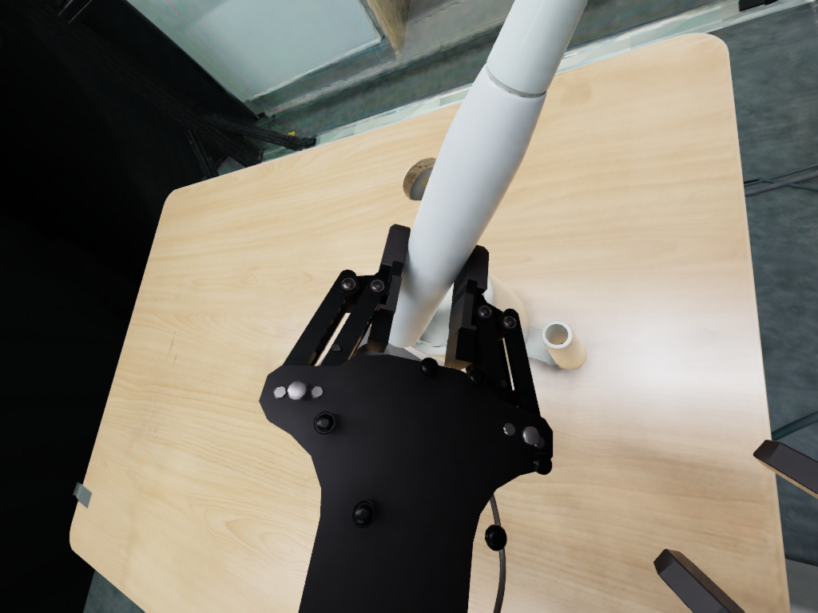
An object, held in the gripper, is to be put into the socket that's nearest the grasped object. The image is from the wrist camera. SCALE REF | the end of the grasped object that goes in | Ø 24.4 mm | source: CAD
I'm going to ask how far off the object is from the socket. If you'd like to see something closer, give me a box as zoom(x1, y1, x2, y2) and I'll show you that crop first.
zoom(310, 250, 470, 410)
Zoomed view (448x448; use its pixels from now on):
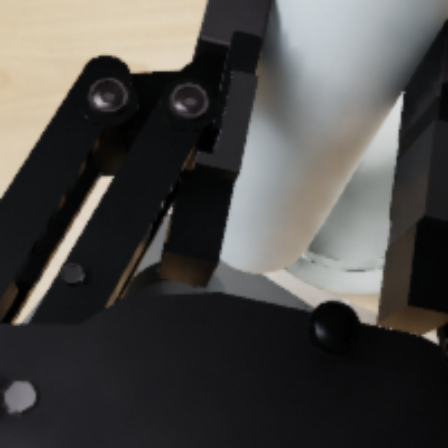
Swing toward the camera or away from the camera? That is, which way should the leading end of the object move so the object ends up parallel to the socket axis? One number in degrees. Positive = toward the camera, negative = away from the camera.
0
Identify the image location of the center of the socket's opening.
(177, 311)
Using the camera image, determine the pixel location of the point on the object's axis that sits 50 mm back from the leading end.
(309, 104)
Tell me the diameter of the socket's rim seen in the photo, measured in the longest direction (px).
111 px
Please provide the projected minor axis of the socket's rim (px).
106 px
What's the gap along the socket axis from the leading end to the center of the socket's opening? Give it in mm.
66 mm
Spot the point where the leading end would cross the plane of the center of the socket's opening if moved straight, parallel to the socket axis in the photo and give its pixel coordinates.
(212, 316)
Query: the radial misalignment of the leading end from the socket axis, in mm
10 mm
